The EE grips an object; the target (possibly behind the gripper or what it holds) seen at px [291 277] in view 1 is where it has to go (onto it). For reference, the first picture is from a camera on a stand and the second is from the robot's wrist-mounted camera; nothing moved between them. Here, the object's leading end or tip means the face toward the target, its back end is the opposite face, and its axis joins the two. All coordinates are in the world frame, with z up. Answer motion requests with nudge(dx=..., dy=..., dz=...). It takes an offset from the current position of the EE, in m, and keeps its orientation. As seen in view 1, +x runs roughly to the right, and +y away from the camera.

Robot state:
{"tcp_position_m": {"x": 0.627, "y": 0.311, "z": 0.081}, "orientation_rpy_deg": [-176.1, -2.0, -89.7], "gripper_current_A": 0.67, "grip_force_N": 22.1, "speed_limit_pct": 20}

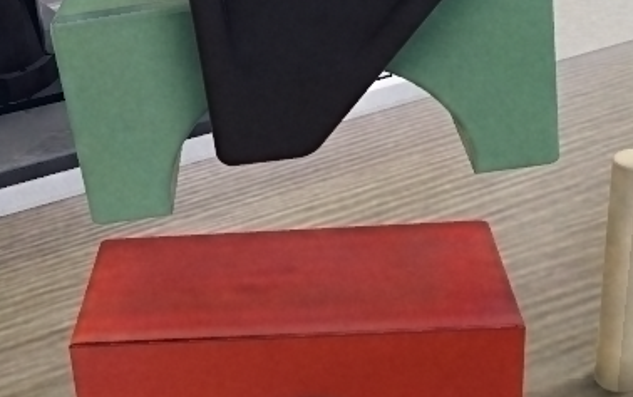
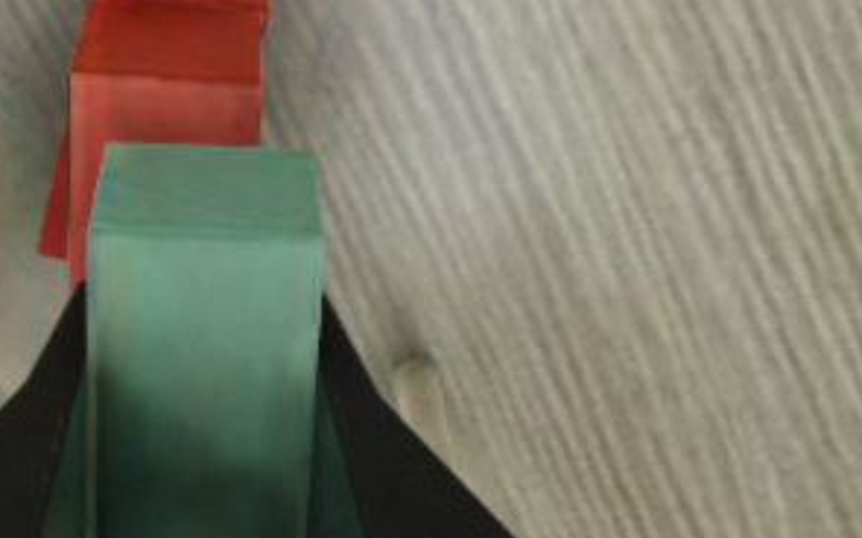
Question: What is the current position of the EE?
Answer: {"x": 0.627, "y": 0.311, "z": 0.081}
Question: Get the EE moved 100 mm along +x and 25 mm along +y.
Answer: nudge(dx=0.100, dy=0.025, dz=0.000)
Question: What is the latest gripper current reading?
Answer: 0.67 A
